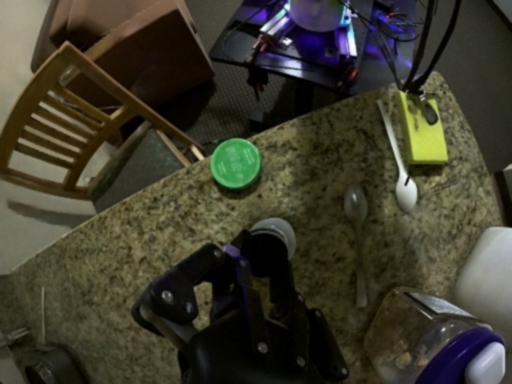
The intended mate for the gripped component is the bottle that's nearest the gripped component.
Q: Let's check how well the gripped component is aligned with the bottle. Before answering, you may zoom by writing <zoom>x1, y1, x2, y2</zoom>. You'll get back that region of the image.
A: <zoom>210, 190, 310, 290</zoom>
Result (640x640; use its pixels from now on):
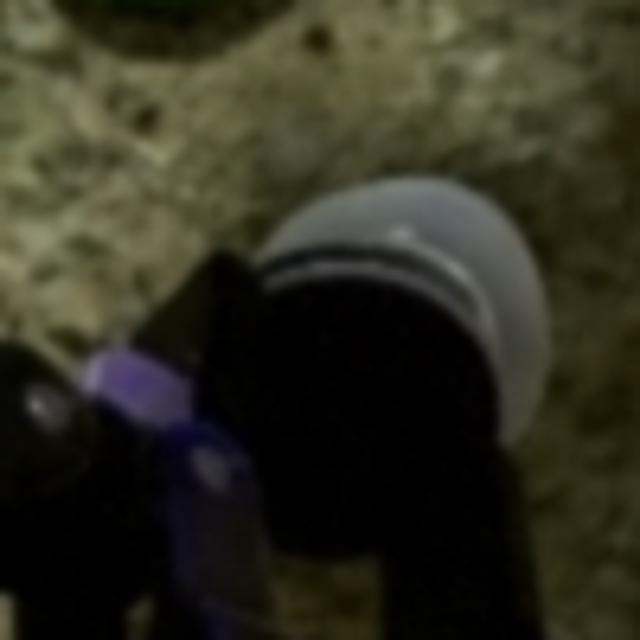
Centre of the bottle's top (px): (375, 363)
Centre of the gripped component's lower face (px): (331, 381)
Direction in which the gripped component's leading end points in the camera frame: [-0.10, -0.25, 0.96]
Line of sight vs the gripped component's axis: 29.5°
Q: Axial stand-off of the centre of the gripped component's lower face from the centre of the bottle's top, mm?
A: Unclear when looking along the axis: about 8 to 31 mm. A look from the side would settle it.
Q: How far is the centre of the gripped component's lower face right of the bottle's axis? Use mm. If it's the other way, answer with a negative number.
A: -4.3
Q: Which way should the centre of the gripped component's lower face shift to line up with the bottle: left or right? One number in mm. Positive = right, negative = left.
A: 4.3
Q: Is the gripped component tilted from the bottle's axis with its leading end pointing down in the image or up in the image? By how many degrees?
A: Up, 20.1°
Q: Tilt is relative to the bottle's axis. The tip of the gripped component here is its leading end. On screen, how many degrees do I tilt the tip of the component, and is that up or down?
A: 20.1°, down
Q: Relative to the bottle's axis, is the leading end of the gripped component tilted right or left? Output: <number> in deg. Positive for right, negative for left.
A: -13.2
